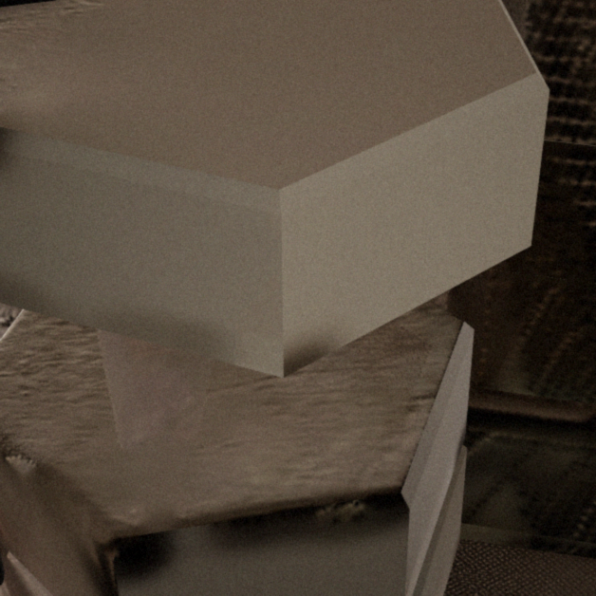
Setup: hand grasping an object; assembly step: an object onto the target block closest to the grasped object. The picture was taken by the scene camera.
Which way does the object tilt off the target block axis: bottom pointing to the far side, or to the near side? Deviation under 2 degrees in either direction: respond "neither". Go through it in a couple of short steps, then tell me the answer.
If it were straight, the object would be seen about 56° from end-on
It's seen about 55° from end-on
Its upper end leans 56 - 55 = 1° to the near side, so its bottom points to the far side
Answer: neither
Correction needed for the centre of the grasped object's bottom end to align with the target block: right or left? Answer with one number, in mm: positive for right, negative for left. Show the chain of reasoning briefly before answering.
Bottom at (242, 184), target block at (218, 356)
Gap along the axis ≈ 92.3 mm
Pushed straight on, it lands at (249, 365)
Its miss has a component of 30.0 px right
Scale that way ≈ 2.35 px/mm
Offset = 30.0 / 2.35 = 12.8 mm
Answer: -12.8
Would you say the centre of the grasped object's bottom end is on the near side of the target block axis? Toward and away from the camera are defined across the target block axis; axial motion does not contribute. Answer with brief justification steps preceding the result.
Bottom at (242, 184), target block at (218, 356)
Gap along the axis ≈ 92.3 mm
Pushed straight on, it lands at (249, 365)
Its miss has a component of 10.9 px to the near side
Scale that way ≈ 1.53 px/mm
Offset = 10.9 / 1.53 = 7.1 mm
Answer: Yes
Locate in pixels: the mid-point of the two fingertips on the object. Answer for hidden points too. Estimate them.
(73, 79)
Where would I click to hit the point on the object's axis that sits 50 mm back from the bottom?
(238, 71)
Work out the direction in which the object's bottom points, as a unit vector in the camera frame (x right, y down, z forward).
[0.00, 0.78, 0.63]
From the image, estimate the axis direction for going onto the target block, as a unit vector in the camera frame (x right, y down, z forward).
[0.01, 0.79, 0.61]
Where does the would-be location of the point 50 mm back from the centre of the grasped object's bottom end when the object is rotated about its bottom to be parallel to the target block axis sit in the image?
(238, 70)
